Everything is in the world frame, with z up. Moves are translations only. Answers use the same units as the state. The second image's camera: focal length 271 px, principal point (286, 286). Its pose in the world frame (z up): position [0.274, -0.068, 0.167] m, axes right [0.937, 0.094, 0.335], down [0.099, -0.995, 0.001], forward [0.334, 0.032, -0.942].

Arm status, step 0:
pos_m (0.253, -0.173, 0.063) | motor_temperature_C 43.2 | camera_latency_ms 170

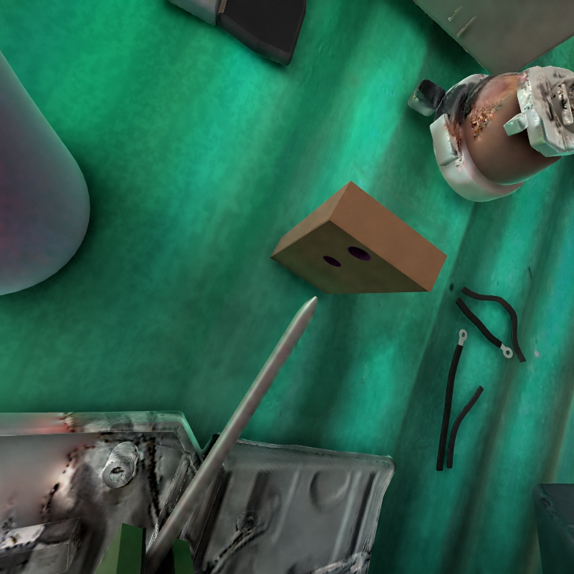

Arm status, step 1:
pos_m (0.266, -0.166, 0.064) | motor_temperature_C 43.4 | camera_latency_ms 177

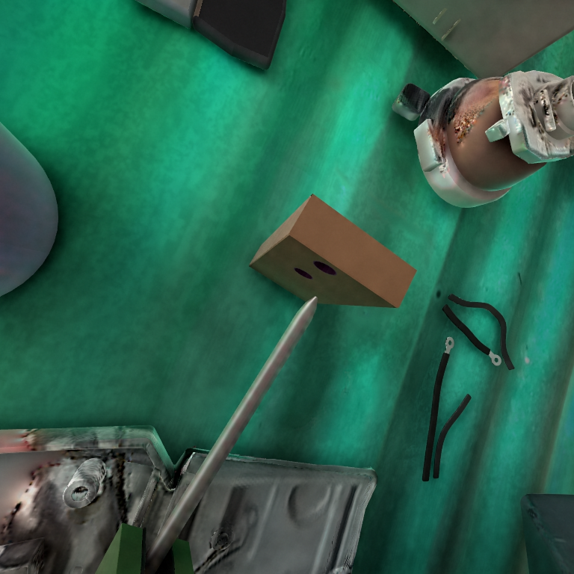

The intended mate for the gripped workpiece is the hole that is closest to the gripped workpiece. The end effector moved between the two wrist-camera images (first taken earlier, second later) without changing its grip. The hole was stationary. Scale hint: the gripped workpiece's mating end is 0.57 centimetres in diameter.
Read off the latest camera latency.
177 ms
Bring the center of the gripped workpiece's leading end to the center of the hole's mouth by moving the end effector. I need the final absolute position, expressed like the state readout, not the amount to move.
(0.268, -0.156, 0.064)
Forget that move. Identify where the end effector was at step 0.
(0.253, -0.173, 0.063)
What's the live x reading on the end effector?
0.266 m
